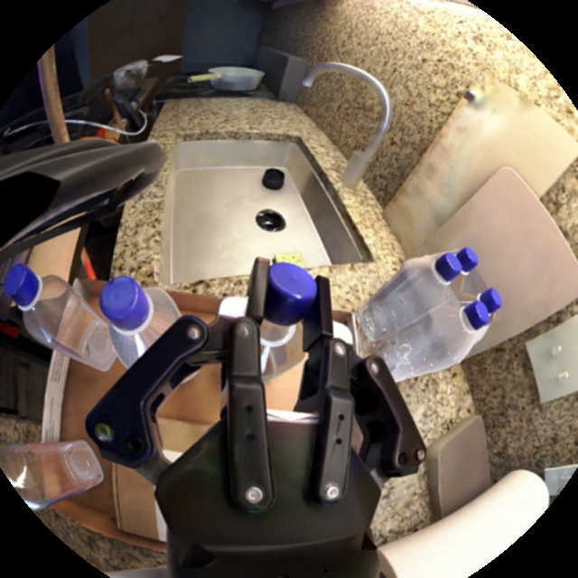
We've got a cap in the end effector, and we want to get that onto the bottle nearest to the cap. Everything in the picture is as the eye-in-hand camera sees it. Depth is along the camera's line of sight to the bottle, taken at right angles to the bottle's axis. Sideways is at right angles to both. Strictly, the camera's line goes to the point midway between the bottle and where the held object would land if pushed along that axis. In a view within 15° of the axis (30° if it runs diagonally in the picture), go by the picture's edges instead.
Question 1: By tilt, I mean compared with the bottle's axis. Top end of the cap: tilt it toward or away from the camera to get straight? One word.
toward
